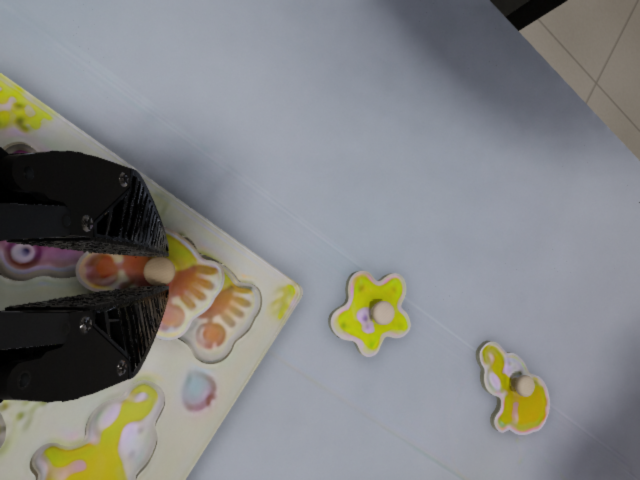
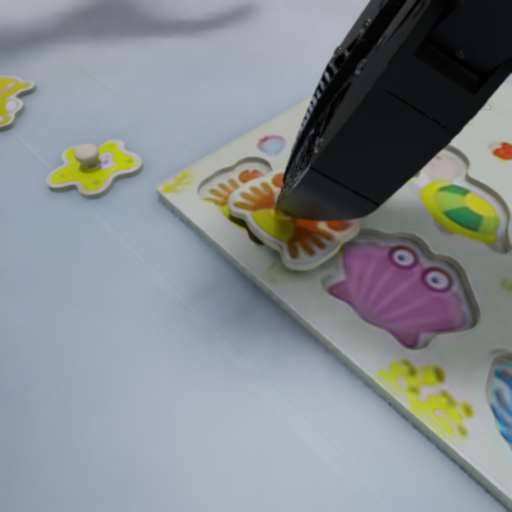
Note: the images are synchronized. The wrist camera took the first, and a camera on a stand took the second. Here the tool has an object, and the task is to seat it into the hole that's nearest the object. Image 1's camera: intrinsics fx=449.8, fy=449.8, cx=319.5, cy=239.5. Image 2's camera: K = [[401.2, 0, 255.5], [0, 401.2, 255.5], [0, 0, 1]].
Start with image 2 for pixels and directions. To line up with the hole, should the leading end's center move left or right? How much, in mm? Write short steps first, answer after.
Leading end at (292, 216), hole at (258, 195)
Gap along the axis ≈ 2.7 mm
Pushed straight in, it lands at (291, 220)
Its miss has a component of 33.2 px right
Scale that way ≈ 2.02 px/mm
Offset = 33.2 / 2.02 = 16.4 mm
Final answer: left, 16.4 mm
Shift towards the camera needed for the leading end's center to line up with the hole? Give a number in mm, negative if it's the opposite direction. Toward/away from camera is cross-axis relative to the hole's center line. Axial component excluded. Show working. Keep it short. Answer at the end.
Leading end at (292, 216), hole at (258, 195)
Gap along the axis ≈ 2.7 mm
Pushed straight in, it lands at (291, 220)
Its miss has a component of 23.9 px towards the camera
Scale that way ≈ 1.43 px/mm
Offset = 23.9 / 1.43 = 16.7 mm
Final answer: -16.7
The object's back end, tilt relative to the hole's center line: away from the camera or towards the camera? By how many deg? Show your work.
If it were straight, the object would be seen about 44° from end-on
It's seen about 44° from end-on
Its back end leans 44 - 44 = 0°
Final answer: 0 degrees
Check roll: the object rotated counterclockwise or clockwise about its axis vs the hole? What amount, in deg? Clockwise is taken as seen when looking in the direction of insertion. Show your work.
Across its leading end, its midline runs from (256, 238) to (325, 195)
Matched to the hole, that would run from (257, 239) to (323, 194)
So it's rolled about 2° clockwise
Final answer: clockwise, 2 degrees
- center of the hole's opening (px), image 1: (195, 301)
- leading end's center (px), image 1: (153, 273)
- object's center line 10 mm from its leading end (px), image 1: (154, 274)
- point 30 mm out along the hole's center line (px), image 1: (203, 306)
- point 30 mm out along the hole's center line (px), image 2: (257, 146)
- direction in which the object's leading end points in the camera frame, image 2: [0.03, 0.62, 0.78]
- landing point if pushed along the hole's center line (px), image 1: (153, 273)
